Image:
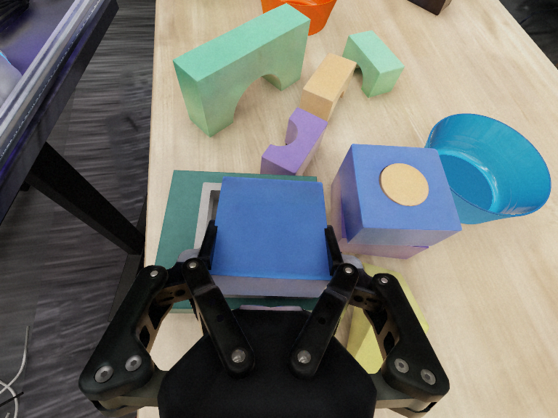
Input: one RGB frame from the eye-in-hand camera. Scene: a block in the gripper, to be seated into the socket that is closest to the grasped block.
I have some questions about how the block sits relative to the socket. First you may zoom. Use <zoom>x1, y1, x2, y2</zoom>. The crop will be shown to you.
<zoom>100, 90, 360, 350</zoom>
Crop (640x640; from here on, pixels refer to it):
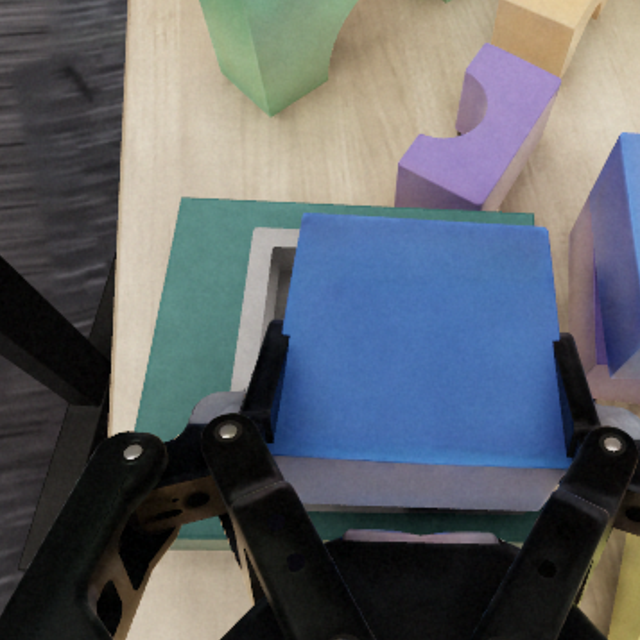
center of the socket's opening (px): (382, 359)
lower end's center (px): (416, 387)
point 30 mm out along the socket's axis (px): (382, 323)
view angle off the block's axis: 27.1°
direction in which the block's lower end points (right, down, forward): [-0.08, 0.57, 0.82]
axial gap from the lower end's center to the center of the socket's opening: 6.6 mm
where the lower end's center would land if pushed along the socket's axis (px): (415, 393)
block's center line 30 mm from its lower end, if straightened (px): (422, 354)
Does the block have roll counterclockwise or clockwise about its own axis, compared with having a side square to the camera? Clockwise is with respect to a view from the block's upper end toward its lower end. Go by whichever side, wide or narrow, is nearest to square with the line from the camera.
counterclockwise
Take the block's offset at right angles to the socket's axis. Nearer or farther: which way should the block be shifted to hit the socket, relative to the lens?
Farther
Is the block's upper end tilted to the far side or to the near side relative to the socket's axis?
far side
